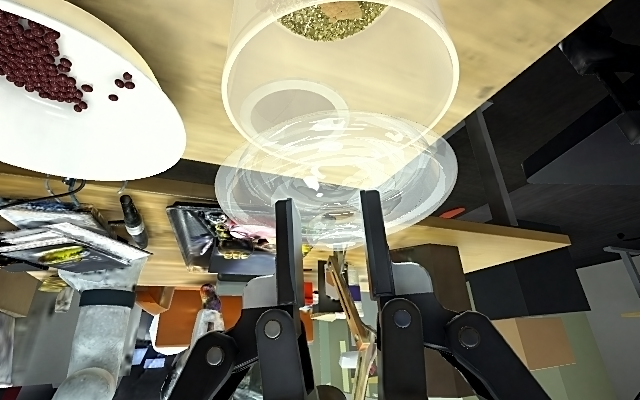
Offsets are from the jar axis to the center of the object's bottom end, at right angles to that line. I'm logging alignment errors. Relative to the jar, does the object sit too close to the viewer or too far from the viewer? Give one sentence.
It sits too far from the viewer.
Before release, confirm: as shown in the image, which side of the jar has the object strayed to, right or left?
Left
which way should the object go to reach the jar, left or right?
right
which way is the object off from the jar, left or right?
left
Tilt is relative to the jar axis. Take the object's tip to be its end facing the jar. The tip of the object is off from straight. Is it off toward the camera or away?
away
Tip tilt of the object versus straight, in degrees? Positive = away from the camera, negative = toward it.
+4°
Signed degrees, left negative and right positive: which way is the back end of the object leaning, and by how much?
+2°
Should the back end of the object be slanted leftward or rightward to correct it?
It should be slanted leftward.
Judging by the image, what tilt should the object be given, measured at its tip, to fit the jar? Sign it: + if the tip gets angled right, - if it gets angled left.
2°
